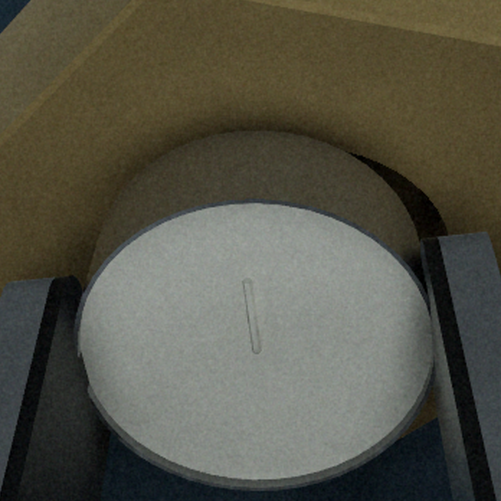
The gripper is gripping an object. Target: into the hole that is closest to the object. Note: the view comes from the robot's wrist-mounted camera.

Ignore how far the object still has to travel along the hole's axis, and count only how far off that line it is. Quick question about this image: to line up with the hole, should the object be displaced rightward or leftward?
It should be displaced rightward.

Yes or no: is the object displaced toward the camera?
Yes

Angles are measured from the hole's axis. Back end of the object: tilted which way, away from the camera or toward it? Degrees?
Toward the camera, 13.3°

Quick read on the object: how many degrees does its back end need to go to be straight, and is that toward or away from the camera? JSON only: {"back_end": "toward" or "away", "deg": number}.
{"back_end": "away", "deg": 13.3}

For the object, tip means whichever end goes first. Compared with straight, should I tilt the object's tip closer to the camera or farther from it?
Closer to the camera.
